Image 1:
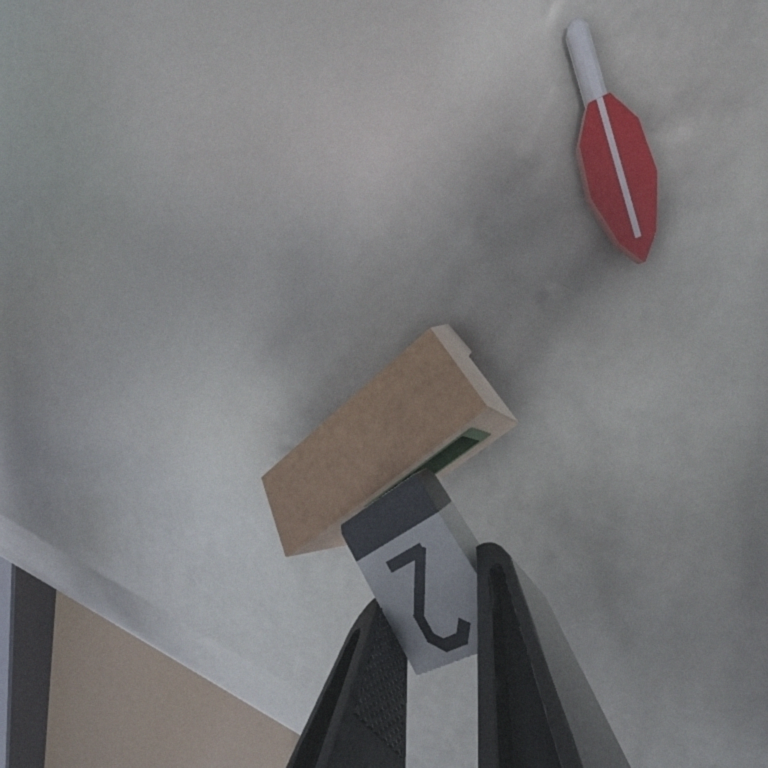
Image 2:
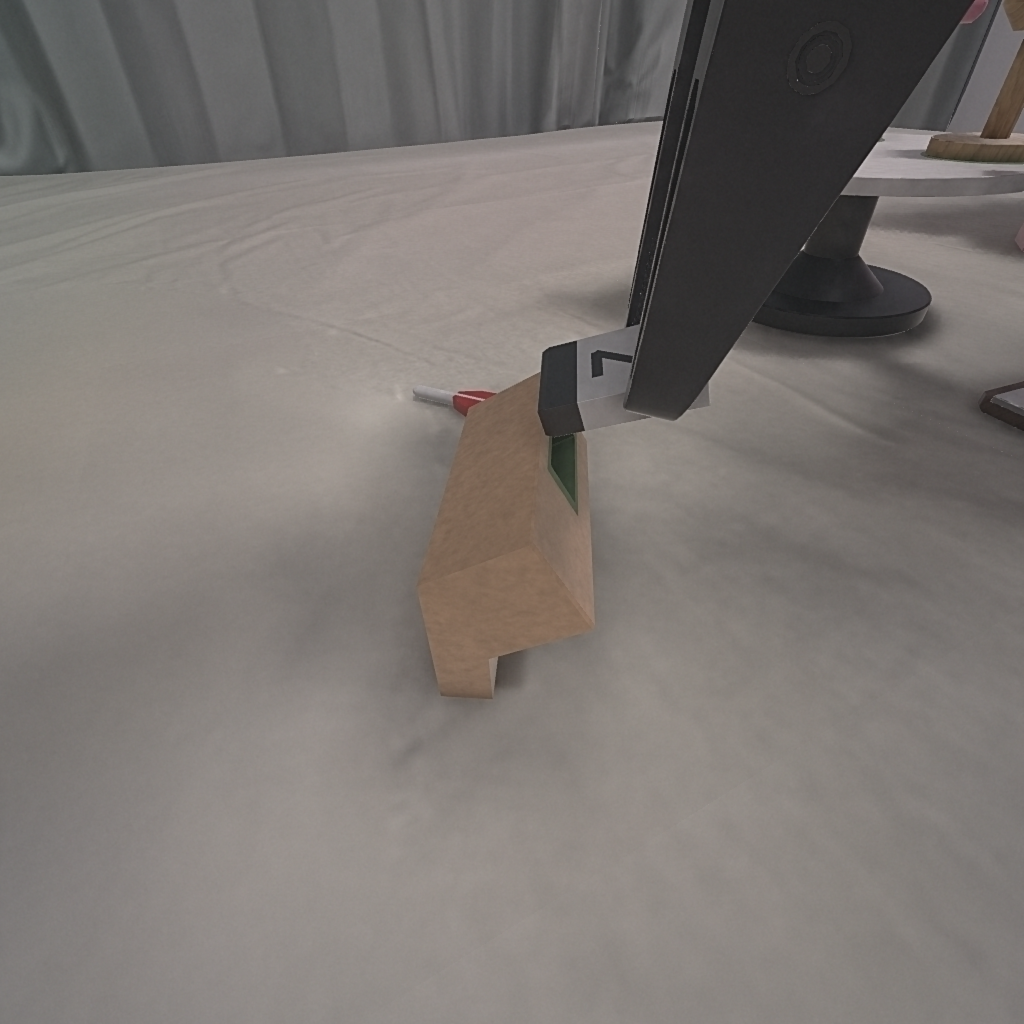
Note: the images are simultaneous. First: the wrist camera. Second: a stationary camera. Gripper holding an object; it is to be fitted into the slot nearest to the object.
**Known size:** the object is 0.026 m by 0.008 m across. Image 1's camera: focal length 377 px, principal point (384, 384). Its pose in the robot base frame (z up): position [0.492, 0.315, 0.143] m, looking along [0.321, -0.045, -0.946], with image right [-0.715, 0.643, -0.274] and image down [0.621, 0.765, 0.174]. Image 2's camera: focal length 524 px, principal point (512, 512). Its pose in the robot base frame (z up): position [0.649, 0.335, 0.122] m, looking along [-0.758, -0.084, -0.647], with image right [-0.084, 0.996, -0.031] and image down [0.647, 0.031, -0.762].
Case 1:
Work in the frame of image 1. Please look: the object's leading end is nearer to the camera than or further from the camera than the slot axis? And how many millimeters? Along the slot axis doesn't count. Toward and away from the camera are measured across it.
nearer, 15.3 mm
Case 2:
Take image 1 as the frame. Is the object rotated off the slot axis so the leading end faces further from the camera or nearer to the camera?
nearer
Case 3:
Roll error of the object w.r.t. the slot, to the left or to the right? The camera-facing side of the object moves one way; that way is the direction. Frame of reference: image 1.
left
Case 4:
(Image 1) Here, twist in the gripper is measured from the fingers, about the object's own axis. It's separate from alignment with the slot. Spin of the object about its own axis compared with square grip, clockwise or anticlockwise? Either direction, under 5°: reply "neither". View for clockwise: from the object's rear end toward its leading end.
anticlockwise
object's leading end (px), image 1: (382, 497)
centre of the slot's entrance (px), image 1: (427, 470)
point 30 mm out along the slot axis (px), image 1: (488, 579)
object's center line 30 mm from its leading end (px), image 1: (455, 623)
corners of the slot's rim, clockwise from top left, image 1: (374, 500), (462, 435), (480, 440), (398, 499)
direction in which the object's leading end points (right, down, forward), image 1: [-0.52, -0.80, 0.29]
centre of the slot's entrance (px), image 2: (564, 449)
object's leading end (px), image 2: (543, 391)
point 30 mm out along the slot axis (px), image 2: (674, 401)
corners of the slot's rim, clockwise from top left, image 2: (553, 401), (574, 436), (575, 503), (550, 465)
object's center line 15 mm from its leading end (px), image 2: (607, 377)
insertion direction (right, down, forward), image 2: [-0.86, 0.34, 0.39]
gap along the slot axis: 4.6 mm
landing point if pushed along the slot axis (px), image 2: (526, 400)
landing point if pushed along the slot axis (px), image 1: (374, 479)
